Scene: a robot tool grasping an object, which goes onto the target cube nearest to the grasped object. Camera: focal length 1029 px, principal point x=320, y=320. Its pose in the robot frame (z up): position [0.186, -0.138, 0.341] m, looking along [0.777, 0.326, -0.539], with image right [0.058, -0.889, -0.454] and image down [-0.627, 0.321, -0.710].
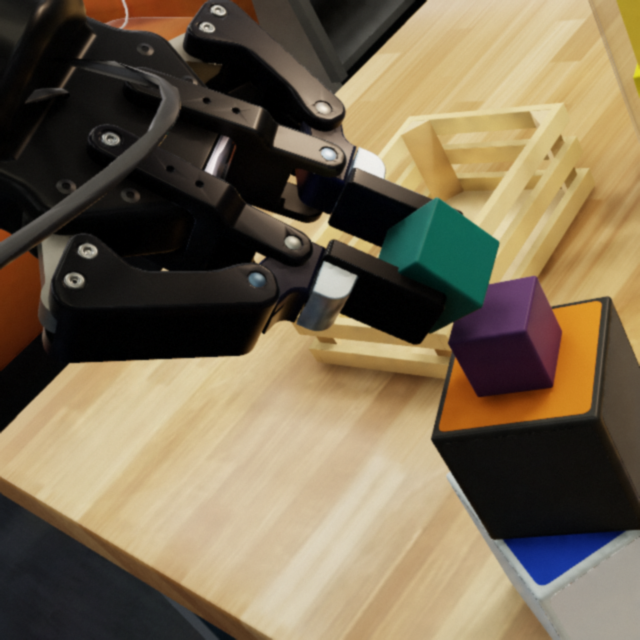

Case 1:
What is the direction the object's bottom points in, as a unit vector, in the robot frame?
[-0.02, -0.44, -0.90]
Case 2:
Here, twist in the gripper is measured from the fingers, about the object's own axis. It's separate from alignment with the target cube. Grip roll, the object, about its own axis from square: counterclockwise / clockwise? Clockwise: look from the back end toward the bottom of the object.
Clockwise
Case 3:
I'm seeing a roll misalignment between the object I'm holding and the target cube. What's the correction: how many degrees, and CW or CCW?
9° CCW
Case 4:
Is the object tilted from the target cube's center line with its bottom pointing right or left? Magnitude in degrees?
Right, 25 degrees
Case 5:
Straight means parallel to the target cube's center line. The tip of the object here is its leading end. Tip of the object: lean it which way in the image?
Left
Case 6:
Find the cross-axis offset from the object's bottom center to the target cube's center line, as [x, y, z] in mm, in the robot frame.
[0.5, -4.4, 0.0]
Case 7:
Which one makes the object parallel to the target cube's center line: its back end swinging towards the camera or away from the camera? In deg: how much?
Towards, 8 degrees
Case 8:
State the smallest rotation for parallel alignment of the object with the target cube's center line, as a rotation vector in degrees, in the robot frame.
[26, -1, 0]
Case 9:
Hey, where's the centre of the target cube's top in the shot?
x=491, y=308
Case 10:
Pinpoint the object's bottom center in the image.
x=465, y=289
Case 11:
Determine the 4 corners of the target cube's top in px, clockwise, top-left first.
x=461, y=287, x=537, y=273, x=525, y=330, x=445, y=343
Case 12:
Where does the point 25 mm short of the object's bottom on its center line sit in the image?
x=401, y=244
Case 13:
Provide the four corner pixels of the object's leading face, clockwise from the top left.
x=448, y=271, x=501, y=241, x=483, y=308, x=429, y=335
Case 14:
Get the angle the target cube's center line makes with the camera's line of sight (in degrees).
53 degrees
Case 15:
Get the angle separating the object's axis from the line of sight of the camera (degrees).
65 degrees
